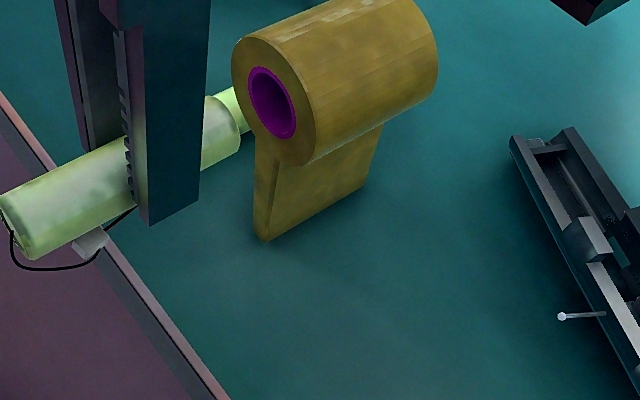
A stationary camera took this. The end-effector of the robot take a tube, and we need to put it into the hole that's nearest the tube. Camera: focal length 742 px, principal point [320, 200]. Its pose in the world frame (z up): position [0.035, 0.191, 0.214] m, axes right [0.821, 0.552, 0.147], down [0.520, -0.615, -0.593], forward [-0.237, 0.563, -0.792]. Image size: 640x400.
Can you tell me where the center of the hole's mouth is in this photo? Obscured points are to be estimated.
[271, 103]
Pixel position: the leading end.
[224, 122]
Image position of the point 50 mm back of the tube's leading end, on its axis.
[20, 226]
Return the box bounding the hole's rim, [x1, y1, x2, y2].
[251, 72, 292, 133]
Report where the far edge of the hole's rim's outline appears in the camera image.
[257, 110]
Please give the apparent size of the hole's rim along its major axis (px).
66 px
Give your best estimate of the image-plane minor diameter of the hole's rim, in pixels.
31 px
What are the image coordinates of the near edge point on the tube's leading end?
[236, 116]
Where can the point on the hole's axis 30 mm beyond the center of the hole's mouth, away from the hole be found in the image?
[159, 157]
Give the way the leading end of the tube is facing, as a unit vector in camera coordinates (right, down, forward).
[0.76, -0.46, 0.45]
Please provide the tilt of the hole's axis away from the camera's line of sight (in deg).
61.6°
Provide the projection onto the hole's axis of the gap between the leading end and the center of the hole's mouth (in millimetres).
10.5 mm
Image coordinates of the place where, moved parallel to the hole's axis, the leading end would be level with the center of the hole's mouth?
[261, 105]
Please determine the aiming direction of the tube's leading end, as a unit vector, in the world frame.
[0.27, 0.96, 0.03]
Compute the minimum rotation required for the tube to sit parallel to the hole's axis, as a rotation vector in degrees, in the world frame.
[-2, 0, 0]
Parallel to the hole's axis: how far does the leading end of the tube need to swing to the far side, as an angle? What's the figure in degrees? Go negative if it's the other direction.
1.1
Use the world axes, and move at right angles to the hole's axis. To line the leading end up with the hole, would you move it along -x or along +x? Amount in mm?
+x, 3.3 mm
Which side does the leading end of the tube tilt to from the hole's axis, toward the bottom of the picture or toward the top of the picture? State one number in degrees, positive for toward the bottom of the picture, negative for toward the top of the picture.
-1.3
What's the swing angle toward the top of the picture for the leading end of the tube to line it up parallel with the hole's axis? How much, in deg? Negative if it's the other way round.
-1.3
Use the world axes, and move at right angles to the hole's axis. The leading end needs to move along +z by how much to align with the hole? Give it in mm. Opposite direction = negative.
3.5
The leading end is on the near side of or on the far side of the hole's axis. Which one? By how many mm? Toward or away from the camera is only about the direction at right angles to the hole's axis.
far side, 4.9 mm
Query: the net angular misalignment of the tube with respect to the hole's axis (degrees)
1.7°
